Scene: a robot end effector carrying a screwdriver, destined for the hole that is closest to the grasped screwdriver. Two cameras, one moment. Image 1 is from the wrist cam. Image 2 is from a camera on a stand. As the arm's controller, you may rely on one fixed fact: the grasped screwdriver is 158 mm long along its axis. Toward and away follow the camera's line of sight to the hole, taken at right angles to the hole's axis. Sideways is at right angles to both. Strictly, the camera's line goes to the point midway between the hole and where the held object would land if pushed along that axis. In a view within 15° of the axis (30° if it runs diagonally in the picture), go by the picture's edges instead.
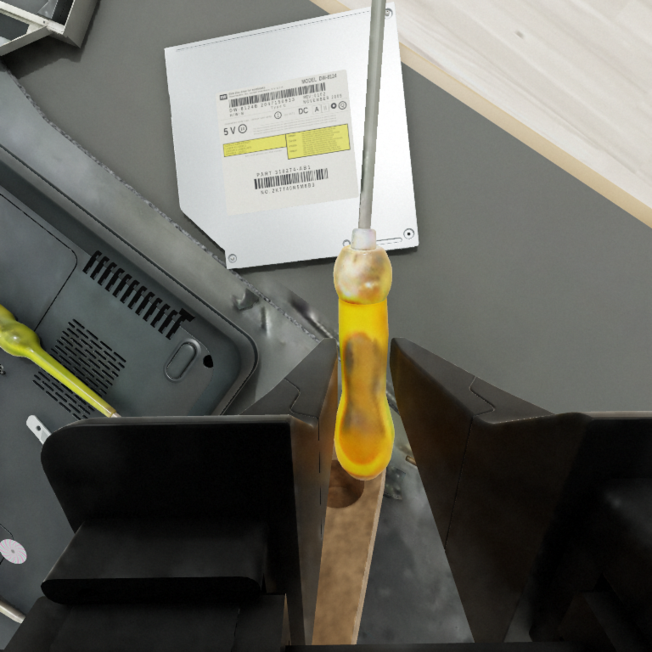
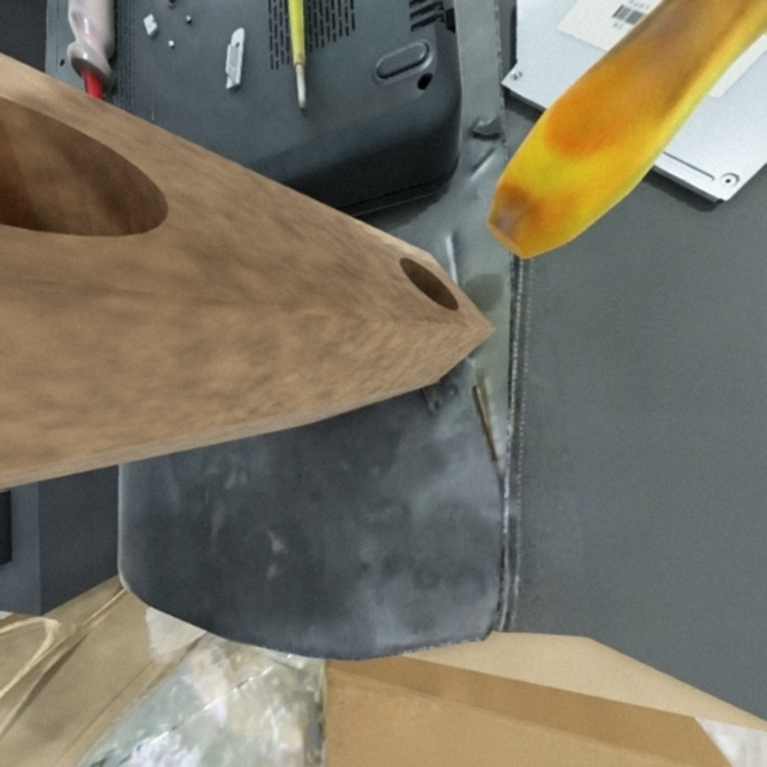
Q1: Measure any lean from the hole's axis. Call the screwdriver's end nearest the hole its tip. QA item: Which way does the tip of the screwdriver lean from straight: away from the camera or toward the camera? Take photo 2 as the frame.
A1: The tip leans 8° toward the camera.
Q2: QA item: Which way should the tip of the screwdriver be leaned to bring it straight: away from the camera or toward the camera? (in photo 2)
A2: The tip should be leaned 8° away from the camera.
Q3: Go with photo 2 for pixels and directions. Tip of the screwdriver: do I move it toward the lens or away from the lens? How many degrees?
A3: Away from the lens, 8°
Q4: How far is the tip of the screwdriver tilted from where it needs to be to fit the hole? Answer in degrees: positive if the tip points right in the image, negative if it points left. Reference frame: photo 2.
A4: -2°
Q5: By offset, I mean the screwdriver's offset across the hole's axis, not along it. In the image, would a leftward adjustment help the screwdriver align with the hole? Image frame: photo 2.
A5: Yes
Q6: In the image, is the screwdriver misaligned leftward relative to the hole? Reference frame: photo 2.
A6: No
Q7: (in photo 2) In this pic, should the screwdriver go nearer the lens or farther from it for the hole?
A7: Farther
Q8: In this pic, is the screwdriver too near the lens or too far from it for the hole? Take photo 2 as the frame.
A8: Too near
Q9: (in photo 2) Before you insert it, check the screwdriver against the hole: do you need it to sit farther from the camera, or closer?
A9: Farther
